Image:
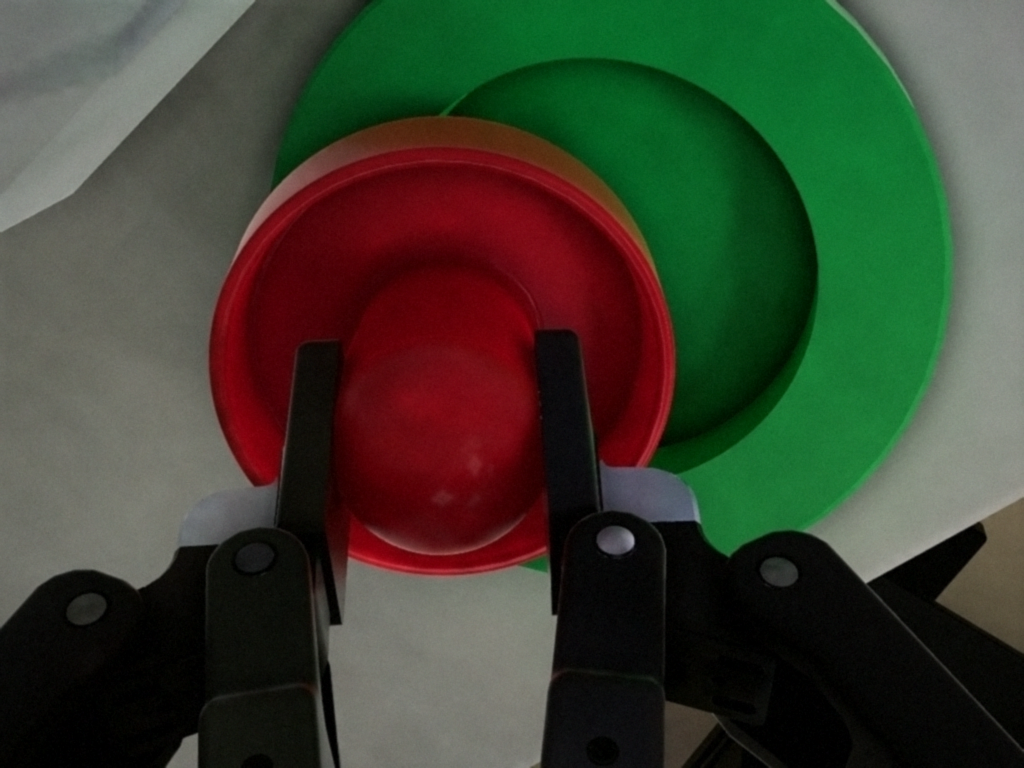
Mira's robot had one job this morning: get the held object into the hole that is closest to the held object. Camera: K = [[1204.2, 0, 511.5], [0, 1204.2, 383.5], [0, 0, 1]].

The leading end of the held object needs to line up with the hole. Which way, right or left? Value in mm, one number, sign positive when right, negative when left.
+23.2

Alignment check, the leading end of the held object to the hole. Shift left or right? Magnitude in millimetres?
Right, 23.2 mm

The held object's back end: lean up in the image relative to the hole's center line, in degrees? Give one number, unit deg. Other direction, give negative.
-1

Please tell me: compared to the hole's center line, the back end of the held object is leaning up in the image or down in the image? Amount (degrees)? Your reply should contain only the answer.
Down, 1°

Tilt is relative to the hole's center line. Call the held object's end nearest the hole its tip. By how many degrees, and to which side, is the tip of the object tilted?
15° to the left

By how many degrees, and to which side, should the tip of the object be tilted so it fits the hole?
15° to the right

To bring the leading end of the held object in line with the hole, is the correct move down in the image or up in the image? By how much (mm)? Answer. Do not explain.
Up, 6.8 mm

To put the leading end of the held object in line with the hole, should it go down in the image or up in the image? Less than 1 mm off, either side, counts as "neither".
Up

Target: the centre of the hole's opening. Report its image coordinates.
(588, 286)

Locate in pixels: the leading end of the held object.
(445, 331)

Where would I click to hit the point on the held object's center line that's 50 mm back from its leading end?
(439, 467)

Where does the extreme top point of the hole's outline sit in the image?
(594, 57)

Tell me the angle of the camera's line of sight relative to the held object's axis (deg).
21°

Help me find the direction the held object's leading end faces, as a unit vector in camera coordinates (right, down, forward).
[-0.03, -0.41, 0.91]

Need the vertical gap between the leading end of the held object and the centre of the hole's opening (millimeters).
9.6 mm

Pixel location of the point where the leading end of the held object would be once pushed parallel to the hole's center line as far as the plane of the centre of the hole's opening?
(460, 313)
